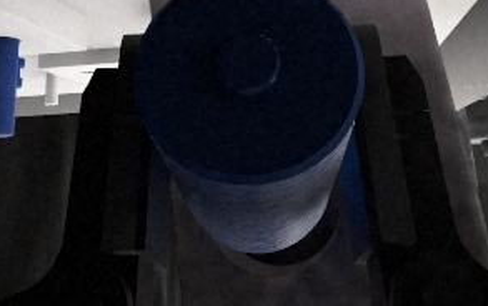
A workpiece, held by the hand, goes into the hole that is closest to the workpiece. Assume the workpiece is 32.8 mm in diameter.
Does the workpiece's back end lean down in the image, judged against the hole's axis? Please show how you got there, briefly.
Leading end at (256, 174)
50 mm back along its center line: (249, 90)
If it were straight, that would be at (211, 178)
The difference has a component of 88.3 px up in the image
At about 6.84 px/mm, that's 88.3 / 6.84 = 12.9 mm
Its back end leans asin(12.9 / 50) = 15° that way, so its leading end points down in the image
Final answer: No
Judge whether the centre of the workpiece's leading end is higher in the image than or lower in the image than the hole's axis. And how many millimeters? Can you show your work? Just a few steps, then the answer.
Leading end at (256, 174), hole at (271, 200)
Gap along the axis ≈ 15.3 mm
Pushed straight in, it lands at (265, 173)
Its miss has a component of 27.4 px up in the image
Scale that way ≈ 4.31 px/mm
Offset = 27.4 / 4.31 = 6.4 mm
Final answer: Higher, 6.4 mm
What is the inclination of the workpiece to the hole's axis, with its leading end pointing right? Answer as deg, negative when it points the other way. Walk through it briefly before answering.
Leading end at (256, 174)
50 mm back along its center line: (249, 90)
If it were straight, that would be at (211, 178)
The difference has a component of 35.6 px right
At about 6.54 px/mm, that's 35.6 / 6.54 = 5.4 mm
Its back end leans asin(5.4 / 50) = 6° that way, so its leading end points left
Final answer: -6
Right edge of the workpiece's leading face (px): (330, 176)
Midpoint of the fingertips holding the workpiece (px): (251, 79)
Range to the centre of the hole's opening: 15.9 cm
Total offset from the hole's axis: 6.5 mm
